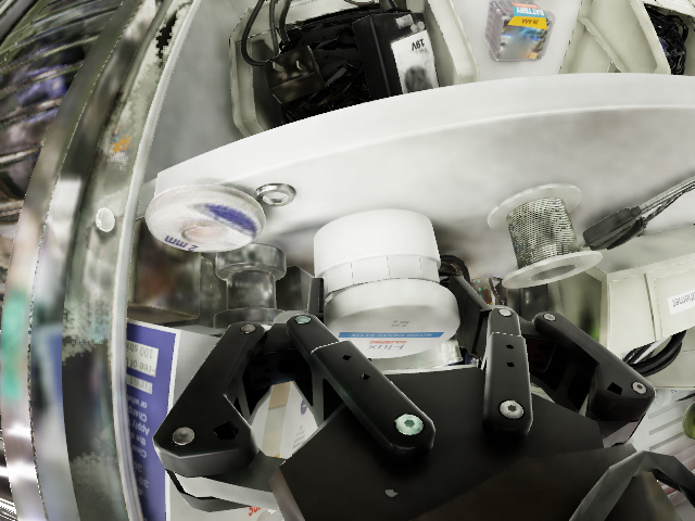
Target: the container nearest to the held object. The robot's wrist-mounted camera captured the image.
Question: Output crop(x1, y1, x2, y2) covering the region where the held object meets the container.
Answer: crop(240, 150, 500, 410)
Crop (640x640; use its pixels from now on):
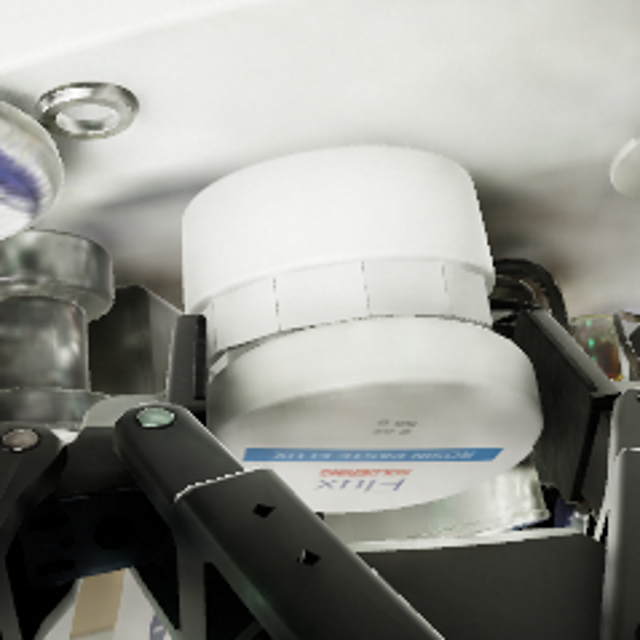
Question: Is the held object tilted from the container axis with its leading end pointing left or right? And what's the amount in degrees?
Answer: 1.2 degrees right
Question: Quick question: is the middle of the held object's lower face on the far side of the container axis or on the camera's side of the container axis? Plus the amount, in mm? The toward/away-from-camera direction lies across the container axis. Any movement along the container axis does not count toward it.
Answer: Can't tell exactly from this view: probably between 1 mm to the camera's side and 10 mm to the far side. I'd look again from closer, or from another side.
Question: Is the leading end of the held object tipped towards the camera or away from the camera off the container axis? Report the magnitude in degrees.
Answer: 16.5 degrees away
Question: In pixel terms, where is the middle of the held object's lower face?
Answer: [368, 400]
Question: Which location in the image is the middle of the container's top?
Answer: [348, 356]
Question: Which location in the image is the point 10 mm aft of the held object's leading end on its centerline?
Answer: [373, 447]
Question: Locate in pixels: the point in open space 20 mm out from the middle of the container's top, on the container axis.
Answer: [361, 458]
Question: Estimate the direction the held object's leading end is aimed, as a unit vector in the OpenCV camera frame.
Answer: [-0.04, -0.82, 0.57]
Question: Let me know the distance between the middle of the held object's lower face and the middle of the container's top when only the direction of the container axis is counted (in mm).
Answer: 9
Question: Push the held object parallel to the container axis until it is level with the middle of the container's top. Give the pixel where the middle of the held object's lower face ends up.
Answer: [362, 354]
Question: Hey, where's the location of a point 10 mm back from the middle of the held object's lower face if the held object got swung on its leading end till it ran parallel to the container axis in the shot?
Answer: [374, 451]
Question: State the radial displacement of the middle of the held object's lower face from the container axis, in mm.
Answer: 3
